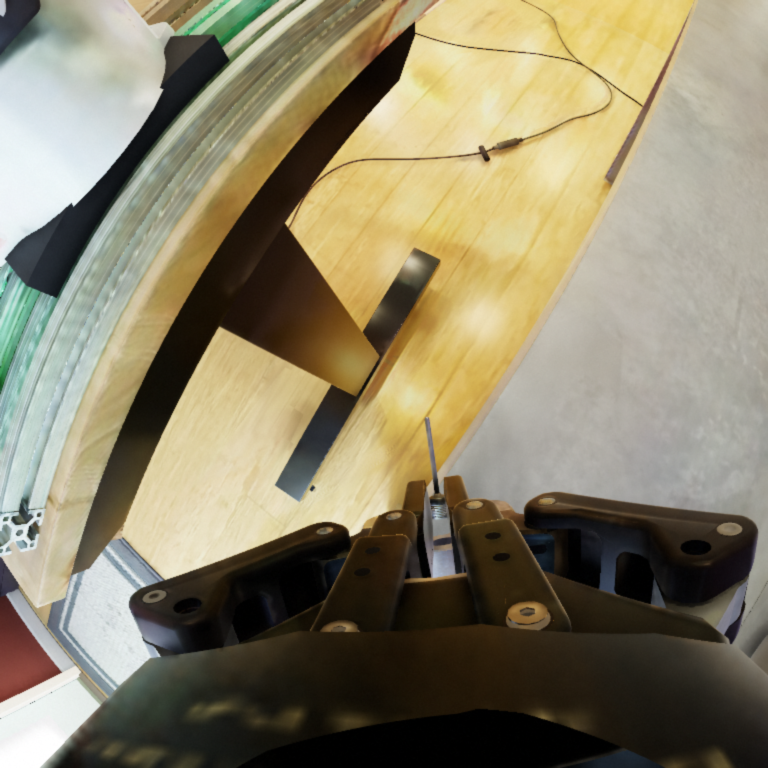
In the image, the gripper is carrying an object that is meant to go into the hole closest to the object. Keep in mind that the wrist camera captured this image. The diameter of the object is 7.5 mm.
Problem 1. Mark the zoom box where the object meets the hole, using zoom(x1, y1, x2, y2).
zoom(360, 450, 500, 590)
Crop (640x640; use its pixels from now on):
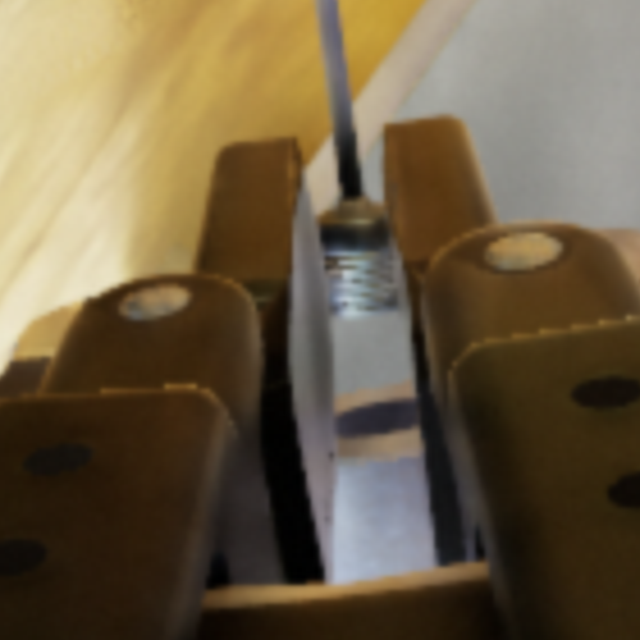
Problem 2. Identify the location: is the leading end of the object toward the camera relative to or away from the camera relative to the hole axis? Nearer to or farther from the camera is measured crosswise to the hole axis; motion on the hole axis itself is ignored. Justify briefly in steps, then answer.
Leading end at [366, 307], hole at [383, 417]
Gap along the axis ≈ 11.1 mm
Pushed straight in, it lands at [386, 433]
Its miss has a component of 16.3 px toward the camera
Scale that way ≈ 3.04 px/mm
Offset = 16.3 / 3.04 = 5.4 mm
=> Toward
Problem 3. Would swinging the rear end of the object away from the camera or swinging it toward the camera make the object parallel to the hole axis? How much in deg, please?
Away, 3 degrees
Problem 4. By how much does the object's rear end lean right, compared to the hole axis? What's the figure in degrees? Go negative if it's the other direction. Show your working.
Leading end at [366, 307]
20 mm back along its center line: [335, 71]
If it were straight, that would be at [328, 71]
The difference has a component of 6.9 px right
At about 12.27 px/mm, that's 6.9 / 12.27 = 0.6 mm
Its rear end leans asin(0.6 / 20) = 2° that way, so its leading end points left
=> 2
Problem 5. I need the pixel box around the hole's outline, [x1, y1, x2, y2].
[320, 398, 447, 437]
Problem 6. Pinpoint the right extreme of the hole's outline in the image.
[447, 406]
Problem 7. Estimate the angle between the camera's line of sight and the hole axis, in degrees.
75 degrees
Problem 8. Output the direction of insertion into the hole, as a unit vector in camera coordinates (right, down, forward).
[0.16, 0.98, -0.15]
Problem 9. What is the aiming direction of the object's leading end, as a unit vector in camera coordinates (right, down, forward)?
[0.14, 0.98, -0.11]
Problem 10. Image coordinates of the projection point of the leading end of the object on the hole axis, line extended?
[364, 295]
